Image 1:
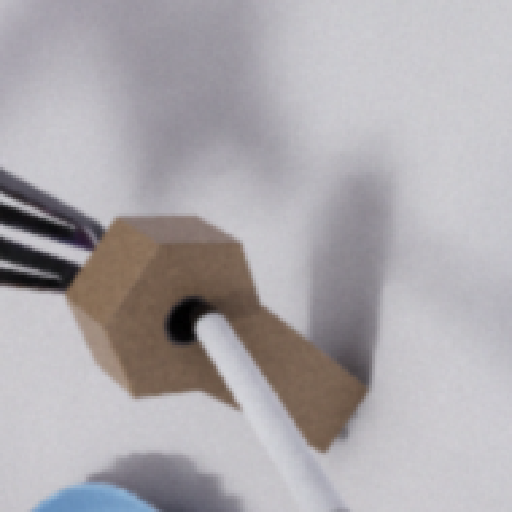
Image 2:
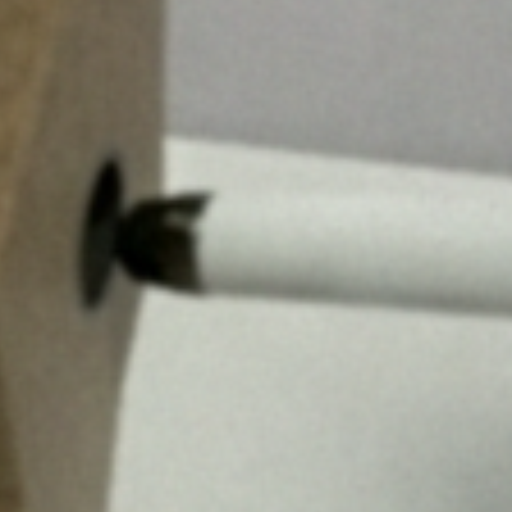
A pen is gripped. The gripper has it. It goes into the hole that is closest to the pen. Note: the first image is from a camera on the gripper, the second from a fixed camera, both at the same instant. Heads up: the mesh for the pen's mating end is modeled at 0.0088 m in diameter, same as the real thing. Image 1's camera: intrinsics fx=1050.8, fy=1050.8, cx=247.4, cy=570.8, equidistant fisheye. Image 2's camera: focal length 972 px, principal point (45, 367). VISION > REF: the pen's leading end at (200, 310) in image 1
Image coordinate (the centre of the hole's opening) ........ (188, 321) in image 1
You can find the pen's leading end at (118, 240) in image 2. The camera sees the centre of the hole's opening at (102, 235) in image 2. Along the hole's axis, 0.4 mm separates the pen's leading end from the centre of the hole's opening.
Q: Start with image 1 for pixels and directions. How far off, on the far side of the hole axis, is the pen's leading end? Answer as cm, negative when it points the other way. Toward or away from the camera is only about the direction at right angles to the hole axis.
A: 0.09

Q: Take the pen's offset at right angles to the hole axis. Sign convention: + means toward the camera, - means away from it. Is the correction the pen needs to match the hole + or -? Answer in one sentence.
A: The correction is +.
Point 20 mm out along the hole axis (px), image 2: (352, 270)
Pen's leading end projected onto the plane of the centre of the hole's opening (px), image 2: (114, 240)
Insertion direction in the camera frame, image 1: [-0.55, -0.55, 0.63]
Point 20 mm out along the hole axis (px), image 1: (228, 350)
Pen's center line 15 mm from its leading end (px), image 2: (289, 249)
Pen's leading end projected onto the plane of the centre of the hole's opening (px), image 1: (199, 309)

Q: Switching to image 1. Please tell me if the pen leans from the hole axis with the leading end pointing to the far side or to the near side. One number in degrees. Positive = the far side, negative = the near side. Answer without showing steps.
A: 7

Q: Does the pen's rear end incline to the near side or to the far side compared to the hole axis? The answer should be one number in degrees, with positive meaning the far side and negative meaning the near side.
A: -7
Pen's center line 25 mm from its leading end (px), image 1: (231, 358)

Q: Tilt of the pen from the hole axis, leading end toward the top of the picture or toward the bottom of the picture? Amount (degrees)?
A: Up, 12 degrees

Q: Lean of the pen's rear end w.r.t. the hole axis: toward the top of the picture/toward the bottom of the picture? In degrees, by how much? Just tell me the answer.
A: Down, 12 degrees
